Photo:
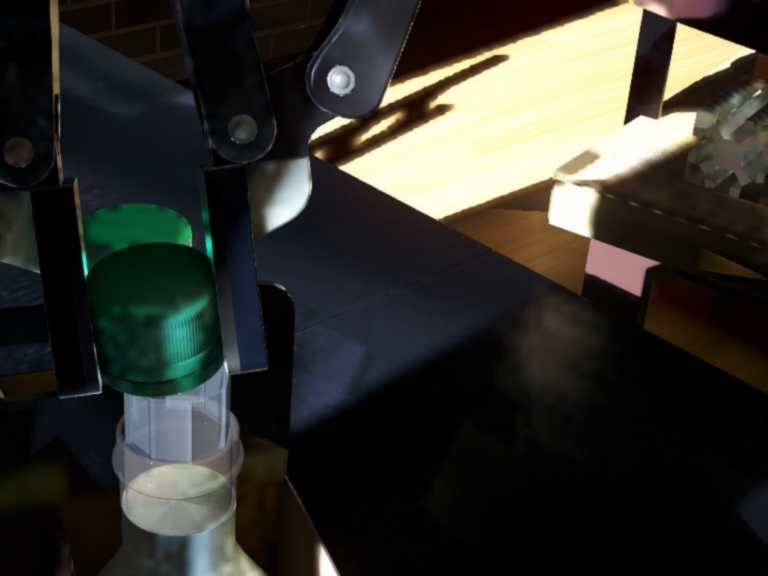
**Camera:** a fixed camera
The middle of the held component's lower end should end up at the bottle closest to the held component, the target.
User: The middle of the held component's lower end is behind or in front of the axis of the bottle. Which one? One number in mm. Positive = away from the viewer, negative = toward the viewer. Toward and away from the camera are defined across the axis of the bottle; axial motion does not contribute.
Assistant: -1
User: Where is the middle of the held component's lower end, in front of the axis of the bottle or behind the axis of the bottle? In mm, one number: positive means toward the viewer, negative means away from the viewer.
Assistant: 1
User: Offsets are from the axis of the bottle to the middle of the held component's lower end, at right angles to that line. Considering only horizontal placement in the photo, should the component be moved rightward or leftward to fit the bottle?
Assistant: It should be moved rightward.
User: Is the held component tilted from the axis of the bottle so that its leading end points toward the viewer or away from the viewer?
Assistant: away
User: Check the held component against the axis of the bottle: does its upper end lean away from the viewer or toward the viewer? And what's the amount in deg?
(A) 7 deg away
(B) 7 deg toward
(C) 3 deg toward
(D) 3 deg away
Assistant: B
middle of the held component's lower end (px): (160, 353)
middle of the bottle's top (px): (176, 375)
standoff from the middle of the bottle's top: 6 mm
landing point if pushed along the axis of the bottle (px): (161, 378)
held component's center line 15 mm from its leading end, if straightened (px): (159, 284)
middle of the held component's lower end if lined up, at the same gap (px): (176, 350)
